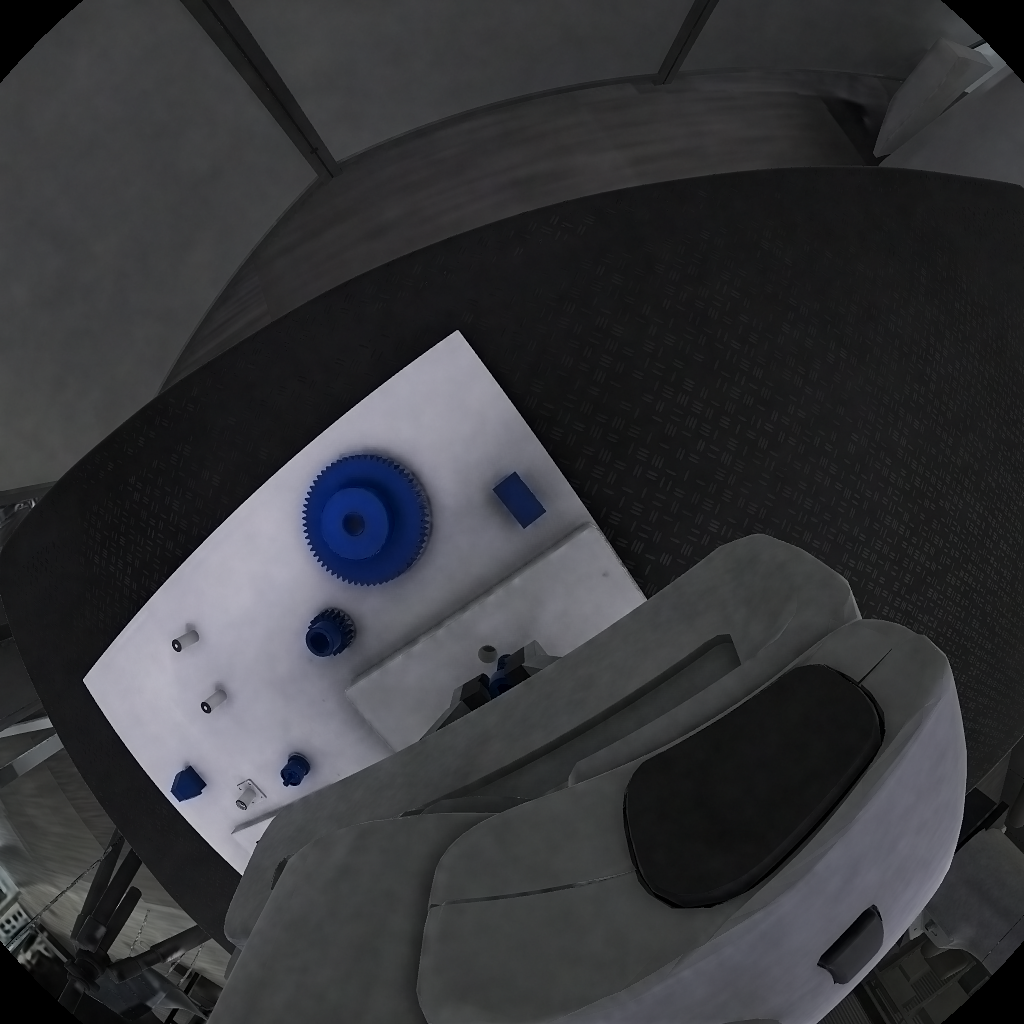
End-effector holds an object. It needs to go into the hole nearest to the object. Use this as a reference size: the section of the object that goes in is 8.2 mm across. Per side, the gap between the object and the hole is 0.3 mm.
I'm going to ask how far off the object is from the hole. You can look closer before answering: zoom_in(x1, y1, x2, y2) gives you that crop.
zoom_in(470, 600, 570, 700)
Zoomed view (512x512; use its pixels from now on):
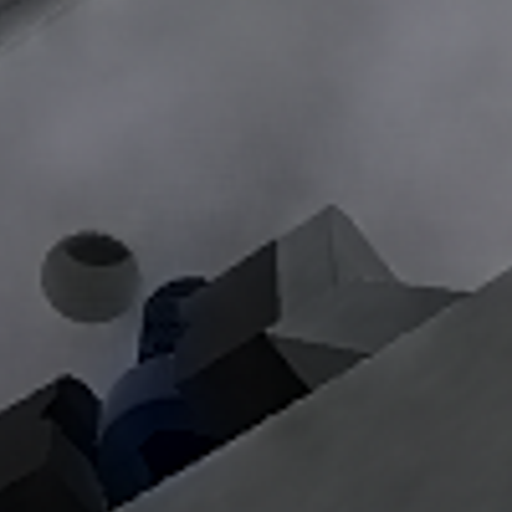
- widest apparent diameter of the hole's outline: 98 px
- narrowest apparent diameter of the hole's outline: 88 px
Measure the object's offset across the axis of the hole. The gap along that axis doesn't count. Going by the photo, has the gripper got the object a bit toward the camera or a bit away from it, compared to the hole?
A bit toward the camera, 2.0 mm.
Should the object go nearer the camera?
No
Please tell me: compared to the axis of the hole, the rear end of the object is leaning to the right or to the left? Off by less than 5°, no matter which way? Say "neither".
neither
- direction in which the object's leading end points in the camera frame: [0.02, -0.11, 0.99]
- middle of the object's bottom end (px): (190, 317)
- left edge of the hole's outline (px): (41, 273)
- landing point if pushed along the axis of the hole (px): (192, 270)
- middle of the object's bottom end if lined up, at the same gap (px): (83, 326)
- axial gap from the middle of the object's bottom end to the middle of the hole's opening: 10.8 mm
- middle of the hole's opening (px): (90, 278)
